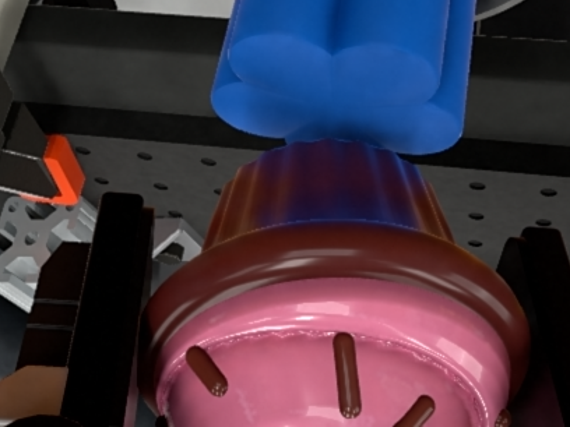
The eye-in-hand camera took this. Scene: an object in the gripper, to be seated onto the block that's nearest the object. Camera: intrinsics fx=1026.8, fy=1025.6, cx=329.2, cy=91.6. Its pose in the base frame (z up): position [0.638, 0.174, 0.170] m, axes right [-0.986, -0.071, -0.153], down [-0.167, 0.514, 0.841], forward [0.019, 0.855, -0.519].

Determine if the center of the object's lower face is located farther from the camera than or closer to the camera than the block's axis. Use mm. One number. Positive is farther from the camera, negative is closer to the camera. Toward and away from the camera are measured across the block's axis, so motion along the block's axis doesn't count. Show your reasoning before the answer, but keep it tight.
Leading end at (326, 212), block at (334, 109)
Gap along the axis ≈ 11.0 mm
Pushed straight on, it lands at (337, 148)
Its miss has a component of 37.9 px farther from the camera
Scale that way ≈ 3.23 px/mm
Offset = 37.9 / 3.23 = 11.7 mm
So: 11.7
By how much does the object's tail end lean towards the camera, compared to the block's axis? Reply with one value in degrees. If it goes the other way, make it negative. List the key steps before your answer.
If it were straight, the object would be seen about 65° from end-on
It's seen about 49° from end-on
Its tail end leans 65 - 49 = 16° closer to the camera, so its leading end points farther from the camera
So: 16
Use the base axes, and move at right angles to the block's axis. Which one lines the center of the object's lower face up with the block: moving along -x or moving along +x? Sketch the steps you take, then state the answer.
Move right ≈ -1.5 mm, along [-1.00, 0.01, 0.00]
Move farther from the camera ≈ -11.7 mm, along [0.01, 1.00, 0.00]
x: -1.5 × -1.0 + -11.7 × 0.01 = 1.4 mm
So: +x
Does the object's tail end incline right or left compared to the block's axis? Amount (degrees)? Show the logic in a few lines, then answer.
Leading end at (326, 212)
30 mm back along its center line: (332, 389)
If it were straight, that would be at (292, 412)
The difference has a component of 34.5 px right
At about 7.58 px/mm, that's 34.5 / 7.58 = 4.6 mm
Its tail end leans asin(4.6 / 30) = 9° that way, so its leading end points left
So: 9° right
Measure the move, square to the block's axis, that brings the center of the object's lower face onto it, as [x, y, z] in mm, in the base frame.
[1.5, -11.7, 0.0]
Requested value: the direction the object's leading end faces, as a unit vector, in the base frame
[0.15, 0.29, -0.95]
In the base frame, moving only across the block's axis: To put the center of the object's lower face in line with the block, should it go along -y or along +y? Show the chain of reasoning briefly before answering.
Move right ≈ -1.5 mm, along [-1.00, 0.01, 0.00]
Move farther from the camera ≈ -11.7 mm, along [0.01, 1.00, 0.00]
y: -1.5 × 0.01 + -11.7 × 1.0 = -11.7 mm
So: -y
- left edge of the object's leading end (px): (215, 205)
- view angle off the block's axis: 60°
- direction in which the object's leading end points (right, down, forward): [-0.03, -0.68, 0.74]
